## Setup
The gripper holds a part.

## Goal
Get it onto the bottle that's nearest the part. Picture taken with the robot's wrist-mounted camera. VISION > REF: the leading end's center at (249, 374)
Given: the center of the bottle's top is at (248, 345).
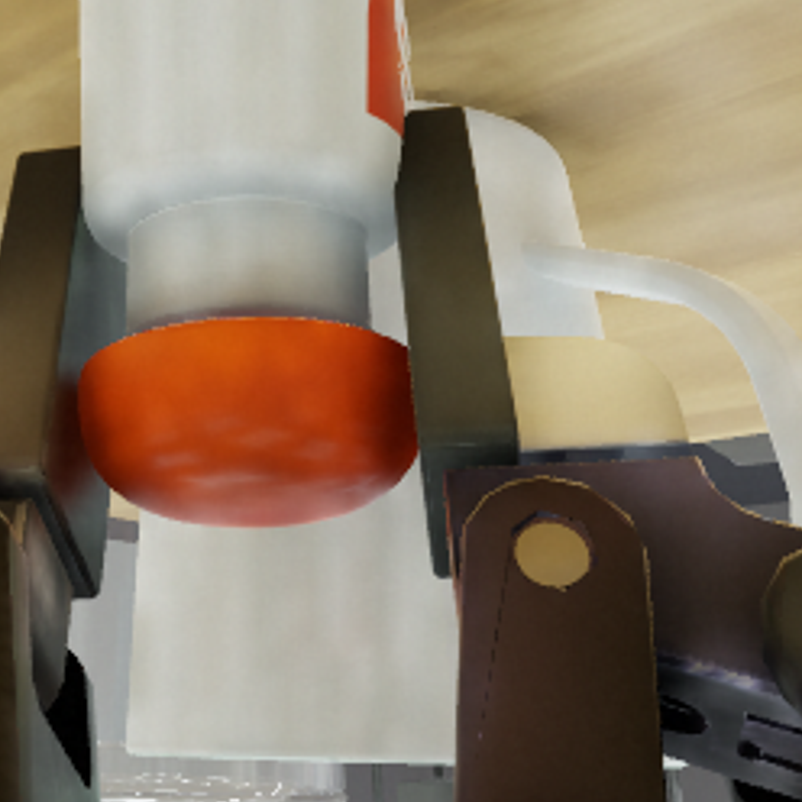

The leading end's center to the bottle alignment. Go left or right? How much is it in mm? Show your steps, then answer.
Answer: Leading end at (249, 374), bottle at (248, 345)
Gap along the axis ≈ 3.1 mm
Pushed straight on, it lands at (248, 339)
Its miss has a component of 0.1 px right
Scale that way ≈ 11.24 px/mm
Offset = 0.1 / 11.24 = 0.0 mm
Answer: 0.0 mm

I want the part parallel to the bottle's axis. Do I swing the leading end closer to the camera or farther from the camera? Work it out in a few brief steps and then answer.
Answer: If it were straight, the part would be seen about 75° from end-on
It's seen about 72° from end-on
Its tail end leans 75 - 72 = 3° closer to the camera, so its leading end points farther from the camera
Answer: closer

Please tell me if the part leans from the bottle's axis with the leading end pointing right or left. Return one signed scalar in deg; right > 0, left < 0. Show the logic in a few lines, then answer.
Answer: Leading end at (249, 374)
10 mm back along its center line: (254, 489)
If it were straight, that would be at (251, 491)
The difference has a component of 2.9 px right
At about 11.95 px/mm, that's 2.9 / 11.95 = 0.2 mm
Its tail end leans asin(0.2 / 10) = 1° that way, so its leading end points left
Answer: -1

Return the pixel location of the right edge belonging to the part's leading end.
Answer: (421, 369)

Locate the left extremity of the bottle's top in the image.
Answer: (125, 346)

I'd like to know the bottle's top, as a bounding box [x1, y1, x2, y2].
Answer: [127, 308, 372, 377]

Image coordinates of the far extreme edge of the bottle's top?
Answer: (249, 377)

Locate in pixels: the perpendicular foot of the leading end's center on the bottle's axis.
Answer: (249, 379)

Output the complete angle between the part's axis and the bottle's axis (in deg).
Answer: 4
